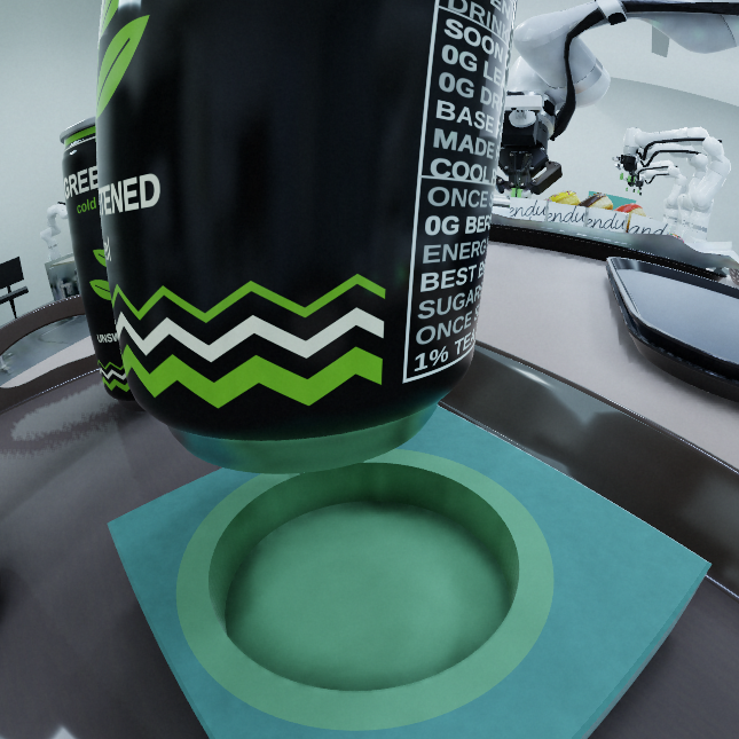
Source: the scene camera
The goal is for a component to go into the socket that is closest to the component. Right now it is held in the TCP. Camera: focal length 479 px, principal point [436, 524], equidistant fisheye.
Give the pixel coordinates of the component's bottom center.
[302, 399]

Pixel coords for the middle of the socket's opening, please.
[361, 550]

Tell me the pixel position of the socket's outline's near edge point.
[387, 688]

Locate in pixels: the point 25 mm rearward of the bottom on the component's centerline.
[296, 245]

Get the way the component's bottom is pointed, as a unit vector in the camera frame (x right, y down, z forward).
[-0.09, 0.75, 0.65]

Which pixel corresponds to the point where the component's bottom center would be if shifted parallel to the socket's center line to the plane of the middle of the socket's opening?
[316, 513]

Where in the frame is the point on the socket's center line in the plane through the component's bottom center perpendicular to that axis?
[352, 429]

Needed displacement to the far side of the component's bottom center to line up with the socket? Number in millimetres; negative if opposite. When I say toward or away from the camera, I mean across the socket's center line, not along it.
-11.7

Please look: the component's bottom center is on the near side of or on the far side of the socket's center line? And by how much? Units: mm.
far side, 11.7 mm

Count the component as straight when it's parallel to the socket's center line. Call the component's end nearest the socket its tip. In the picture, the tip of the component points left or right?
left

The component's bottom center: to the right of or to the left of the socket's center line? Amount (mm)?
left, 7.3 mm
